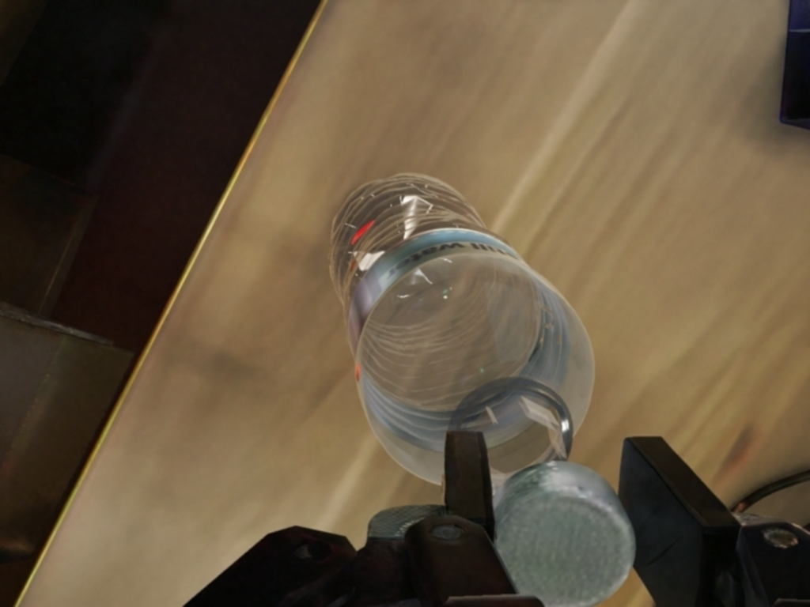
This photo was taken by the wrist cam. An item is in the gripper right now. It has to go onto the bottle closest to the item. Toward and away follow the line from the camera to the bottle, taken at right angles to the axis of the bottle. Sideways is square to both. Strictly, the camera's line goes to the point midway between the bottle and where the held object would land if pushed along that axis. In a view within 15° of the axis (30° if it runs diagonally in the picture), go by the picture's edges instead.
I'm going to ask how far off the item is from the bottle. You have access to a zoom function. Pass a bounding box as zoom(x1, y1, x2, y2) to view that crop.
zoom(380, 270, 710, 600)
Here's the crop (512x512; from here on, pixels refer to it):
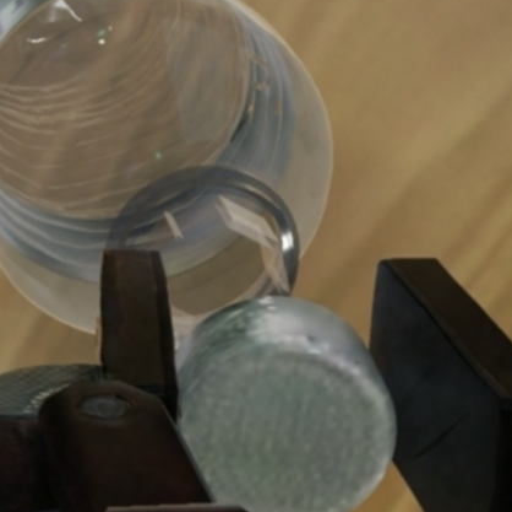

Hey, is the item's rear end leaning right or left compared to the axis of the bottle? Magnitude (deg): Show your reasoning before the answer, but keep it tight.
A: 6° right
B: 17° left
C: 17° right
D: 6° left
Leading end at (269, 391)
10 mm back along its center line: (285, 443)
If it were straight, that would be at (294, 441)
The difference has a component of 8.8 px left
At about 8.84 px/mm, that's 8.8 / 8.84 = 1.0 mm
Its rear end leans asin(1.0 / 10) = 6° that way, so its leading end points right
Final answer: D

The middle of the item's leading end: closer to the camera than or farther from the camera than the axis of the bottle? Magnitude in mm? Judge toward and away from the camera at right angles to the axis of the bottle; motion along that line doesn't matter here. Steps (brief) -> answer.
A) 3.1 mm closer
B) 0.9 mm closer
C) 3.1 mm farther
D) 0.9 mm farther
Leading end at (269, 391), bottle at (218, 287)
Gap along the axis ≈ 30.5 mm
Pushed straight on, it lands at (207, 271)
Its miss has a component of 18.8 px closer to the camera
Scale that way ≈ 6.15 px/mm
Offset = 18.8 / 6.15 = 3.1 mm
Final answer: A

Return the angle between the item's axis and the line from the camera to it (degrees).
36

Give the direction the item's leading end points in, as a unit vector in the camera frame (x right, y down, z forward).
[-0.03, -0.35, 0.94]

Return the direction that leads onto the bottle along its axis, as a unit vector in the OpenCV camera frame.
[-0.13, -0.32, 0.94]

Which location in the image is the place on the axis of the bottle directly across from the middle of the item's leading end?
(281, 409)
